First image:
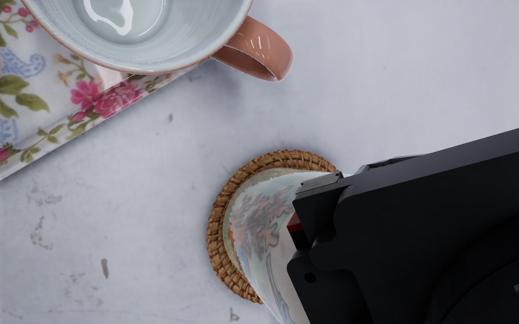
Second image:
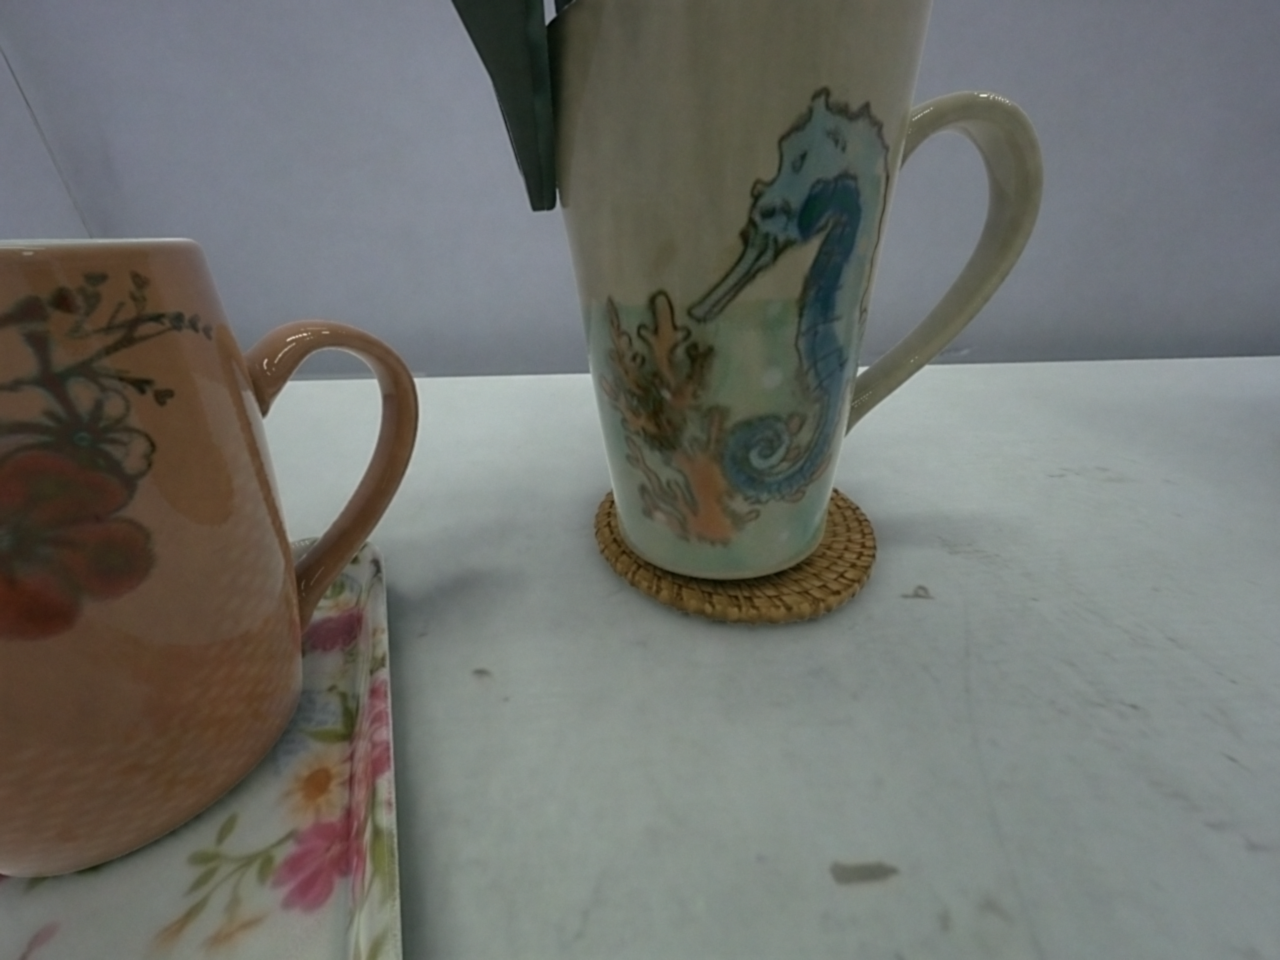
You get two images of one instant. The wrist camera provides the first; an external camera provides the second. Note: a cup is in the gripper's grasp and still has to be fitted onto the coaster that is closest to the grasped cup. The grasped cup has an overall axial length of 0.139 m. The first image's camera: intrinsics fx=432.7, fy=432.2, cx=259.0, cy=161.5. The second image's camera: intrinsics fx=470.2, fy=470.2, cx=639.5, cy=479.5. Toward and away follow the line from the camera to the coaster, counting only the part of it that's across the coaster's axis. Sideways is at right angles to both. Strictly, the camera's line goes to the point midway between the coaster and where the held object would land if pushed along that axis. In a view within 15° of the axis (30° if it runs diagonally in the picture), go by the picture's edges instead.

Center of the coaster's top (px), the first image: (287, 232)
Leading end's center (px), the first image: (277, 224)
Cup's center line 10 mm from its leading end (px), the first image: (284, 228)
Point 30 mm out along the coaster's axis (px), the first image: (308, 248)
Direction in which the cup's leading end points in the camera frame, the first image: [-0.39, -0.10, 0.91]
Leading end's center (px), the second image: (717, 518)
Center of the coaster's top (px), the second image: (733, 513)
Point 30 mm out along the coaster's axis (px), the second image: (741, 444)
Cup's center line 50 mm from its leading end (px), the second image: (718, 390)
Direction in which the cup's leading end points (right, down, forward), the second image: [0.07, 0.90, 0.44]
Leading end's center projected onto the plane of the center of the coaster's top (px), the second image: (717, 525)
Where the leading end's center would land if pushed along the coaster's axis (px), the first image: (275, 223)
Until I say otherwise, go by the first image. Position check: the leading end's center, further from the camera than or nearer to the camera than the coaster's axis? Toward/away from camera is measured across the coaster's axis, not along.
Nearer
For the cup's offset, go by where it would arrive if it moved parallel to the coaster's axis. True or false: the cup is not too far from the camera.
True
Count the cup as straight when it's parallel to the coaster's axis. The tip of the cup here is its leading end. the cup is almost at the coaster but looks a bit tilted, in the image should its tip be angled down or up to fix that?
its tip should be angled up.
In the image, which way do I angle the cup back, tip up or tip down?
Tip up
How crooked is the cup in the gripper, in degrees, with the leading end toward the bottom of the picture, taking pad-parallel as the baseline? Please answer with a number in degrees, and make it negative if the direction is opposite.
-4
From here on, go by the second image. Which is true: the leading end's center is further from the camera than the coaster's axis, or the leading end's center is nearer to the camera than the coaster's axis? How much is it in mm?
Nearer, 9.8 mm
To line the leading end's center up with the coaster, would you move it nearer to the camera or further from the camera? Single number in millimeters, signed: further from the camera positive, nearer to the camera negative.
+9.8
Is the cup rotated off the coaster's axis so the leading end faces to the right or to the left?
Right
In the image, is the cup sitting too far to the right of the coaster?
No
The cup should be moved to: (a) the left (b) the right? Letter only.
b
